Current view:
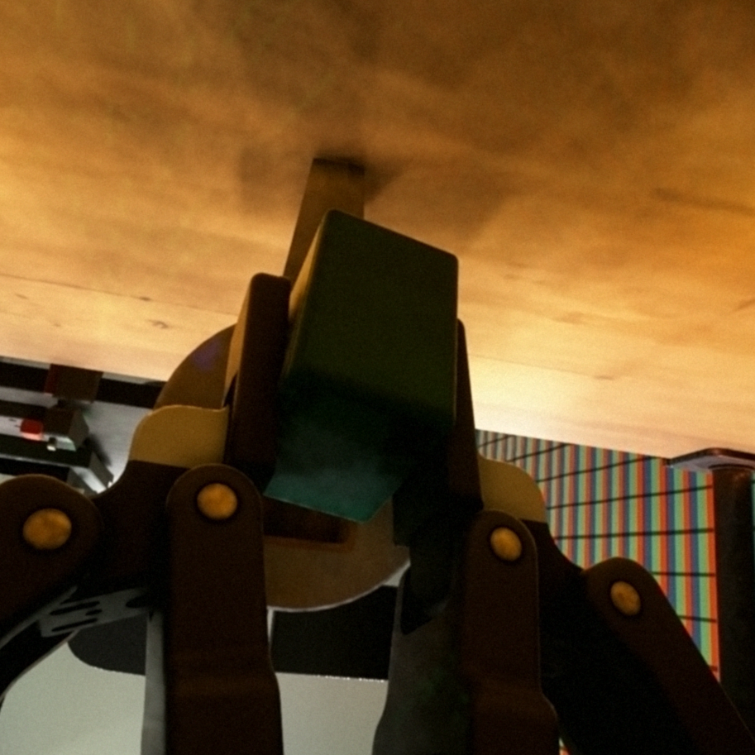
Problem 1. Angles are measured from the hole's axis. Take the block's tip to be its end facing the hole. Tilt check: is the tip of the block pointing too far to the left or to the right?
left

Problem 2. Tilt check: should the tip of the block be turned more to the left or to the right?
right

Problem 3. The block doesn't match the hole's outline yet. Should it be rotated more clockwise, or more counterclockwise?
It should be rotated more counterclockwise.

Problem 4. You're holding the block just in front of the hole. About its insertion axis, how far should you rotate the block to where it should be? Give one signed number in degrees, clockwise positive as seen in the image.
-6°

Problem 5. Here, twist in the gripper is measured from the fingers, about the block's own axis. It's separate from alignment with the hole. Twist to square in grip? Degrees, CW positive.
-7°

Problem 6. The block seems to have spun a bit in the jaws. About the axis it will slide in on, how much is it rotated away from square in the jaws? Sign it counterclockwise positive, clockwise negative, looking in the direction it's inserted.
-7°

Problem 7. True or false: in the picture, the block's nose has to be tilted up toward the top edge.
True
